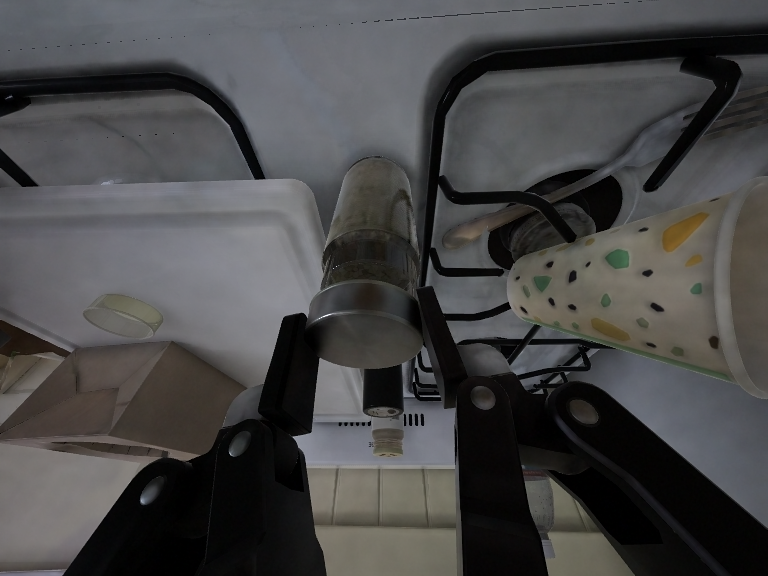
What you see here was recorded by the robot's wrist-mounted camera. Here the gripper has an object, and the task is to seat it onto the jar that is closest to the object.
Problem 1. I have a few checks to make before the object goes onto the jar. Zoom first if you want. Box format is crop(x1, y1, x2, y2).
crop(290, 190, 470, 370)
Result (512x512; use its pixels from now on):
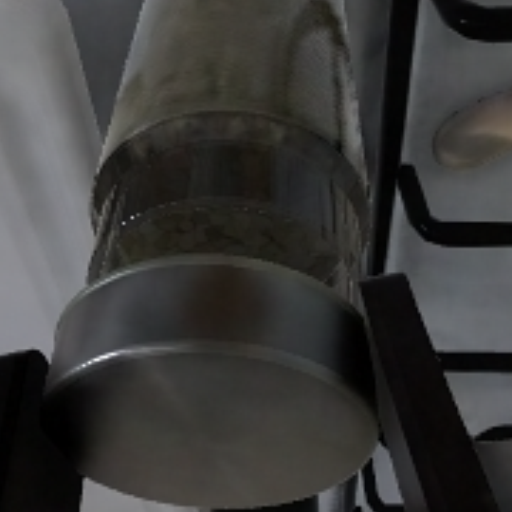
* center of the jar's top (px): [226, 302]
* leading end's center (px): [216, 357]
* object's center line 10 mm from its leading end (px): [212, 419]
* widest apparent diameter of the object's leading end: 319 px
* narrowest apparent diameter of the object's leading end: 182 px
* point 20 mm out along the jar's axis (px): [218, 430]
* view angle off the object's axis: 56 degrees
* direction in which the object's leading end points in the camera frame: [0.02, -0.76, 0.65]
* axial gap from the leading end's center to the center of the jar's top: 3.7 mm
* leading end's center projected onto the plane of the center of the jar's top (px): [218, 337]
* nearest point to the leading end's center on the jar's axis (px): [225, 323]

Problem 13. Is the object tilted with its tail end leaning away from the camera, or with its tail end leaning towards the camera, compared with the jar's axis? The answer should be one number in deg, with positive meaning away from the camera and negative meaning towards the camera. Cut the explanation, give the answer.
1

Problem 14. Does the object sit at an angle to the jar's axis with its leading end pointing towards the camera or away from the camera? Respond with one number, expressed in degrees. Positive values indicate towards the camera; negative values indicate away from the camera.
1

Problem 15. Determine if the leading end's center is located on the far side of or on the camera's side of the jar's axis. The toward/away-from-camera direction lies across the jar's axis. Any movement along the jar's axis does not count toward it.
far side

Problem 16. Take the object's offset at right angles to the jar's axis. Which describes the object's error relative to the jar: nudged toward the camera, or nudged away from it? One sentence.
It's nudged away from the camera.
